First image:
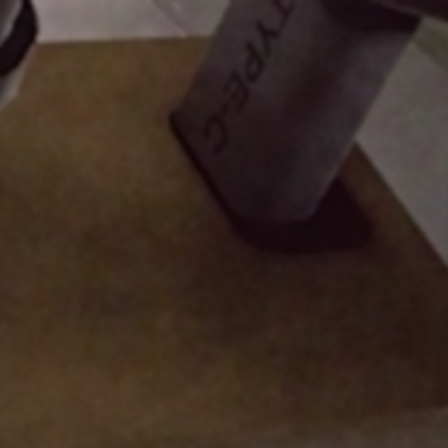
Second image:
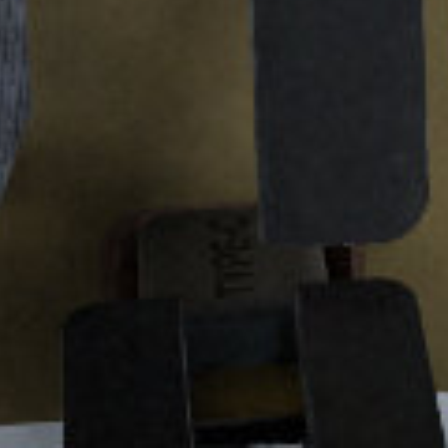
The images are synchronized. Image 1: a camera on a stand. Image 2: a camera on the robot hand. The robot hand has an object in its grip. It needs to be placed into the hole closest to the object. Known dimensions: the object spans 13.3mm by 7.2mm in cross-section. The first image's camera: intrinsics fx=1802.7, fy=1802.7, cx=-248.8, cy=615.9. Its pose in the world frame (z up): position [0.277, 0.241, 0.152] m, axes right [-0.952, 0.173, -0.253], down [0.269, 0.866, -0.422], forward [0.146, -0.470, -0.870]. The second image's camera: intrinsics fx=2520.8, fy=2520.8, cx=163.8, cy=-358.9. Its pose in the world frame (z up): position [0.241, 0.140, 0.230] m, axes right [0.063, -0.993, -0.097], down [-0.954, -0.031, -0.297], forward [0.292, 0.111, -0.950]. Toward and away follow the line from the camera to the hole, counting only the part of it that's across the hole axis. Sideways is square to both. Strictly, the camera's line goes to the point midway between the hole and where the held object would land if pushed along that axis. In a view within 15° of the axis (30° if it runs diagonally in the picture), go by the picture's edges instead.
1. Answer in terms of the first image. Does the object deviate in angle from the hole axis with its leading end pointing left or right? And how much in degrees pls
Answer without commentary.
3° left
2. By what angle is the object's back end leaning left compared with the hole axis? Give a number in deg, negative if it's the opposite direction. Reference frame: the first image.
-3
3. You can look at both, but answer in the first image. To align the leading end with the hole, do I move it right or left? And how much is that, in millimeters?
2 mm right
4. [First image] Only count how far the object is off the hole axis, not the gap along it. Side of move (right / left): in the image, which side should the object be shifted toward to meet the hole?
Right
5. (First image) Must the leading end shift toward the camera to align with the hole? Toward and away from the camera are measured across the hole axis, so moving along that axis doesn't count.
no
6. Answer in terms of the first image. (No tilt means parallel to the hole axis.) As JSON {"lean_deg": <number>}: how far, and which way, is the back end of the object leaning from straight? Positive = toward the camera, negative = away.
{"lean_deg": -3}
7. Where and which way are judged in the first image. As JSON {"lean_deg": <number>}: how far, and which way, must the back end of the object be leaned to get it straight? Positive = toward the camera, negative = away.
{"lean_deg": 3}
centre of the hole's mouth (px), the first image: [268, 175]
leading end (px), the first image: [241, 163]
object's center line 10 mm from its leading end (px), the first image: [301, 49]
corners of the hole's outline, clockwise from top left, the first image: [155, 106], [283, 99], [388, 247], [252, 258]
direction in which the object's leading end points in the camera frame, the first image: [-0.22, 0.62, 0.76]
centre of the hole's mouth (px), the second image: [234, 285]
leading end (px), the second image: [228, 252]
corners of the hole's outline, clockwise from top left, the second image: [110, 219], [348, 201], [357, 349], [122, 367]
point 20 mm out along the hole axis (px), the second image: [248, 404]
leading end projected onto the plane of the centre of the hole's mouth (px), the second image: [227, 244]
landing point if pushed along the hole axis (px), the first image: [234, 180]
